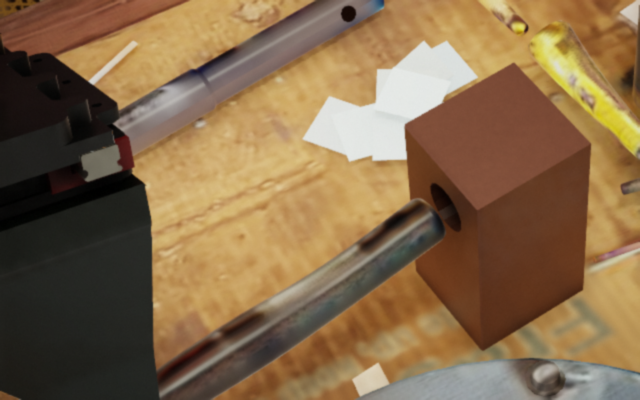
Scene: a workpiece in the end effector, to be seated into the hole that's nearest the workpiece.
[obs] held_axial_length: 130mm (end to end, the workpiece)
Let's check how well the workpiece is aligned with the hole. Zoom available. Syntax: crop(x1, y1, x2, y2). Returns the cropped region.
crop(270, 60, 540, 330)
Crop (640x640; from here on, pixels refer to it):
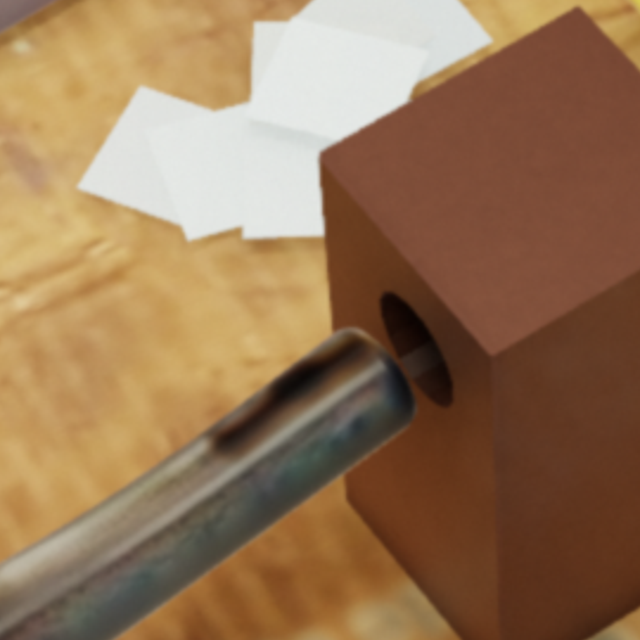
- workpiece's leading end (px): [391, 367]
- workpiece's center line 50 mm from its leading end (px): [45, 599]
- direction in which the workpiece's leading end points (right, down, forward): [0.80, -0.52, 0.29]
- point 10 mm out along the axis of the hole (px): [345, 391]

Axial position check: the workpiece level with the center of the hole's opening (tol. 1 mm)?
no
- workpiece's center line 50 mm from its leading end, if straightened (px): [29, 579]
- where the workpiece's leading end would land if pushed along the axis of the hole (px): [417, 352]

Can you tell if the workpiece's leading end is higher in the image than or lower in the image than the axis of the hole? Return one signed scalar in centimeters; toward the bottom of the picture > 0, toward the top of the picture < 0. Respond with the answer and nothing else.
0.0

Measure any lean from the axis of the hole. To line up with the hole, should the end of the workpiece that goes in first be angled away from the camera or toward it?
toward

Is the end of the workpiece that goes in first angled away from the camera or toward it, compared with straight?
away

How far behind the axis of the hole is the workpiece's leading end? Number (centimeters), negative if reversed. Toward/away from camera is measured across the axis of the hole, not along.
0.0

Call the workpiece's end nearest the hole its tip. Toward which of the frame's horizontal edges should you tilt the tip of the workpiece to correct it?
Toward the bottom edge

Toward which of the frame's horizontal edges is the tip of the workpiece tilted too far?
Toward the top edge
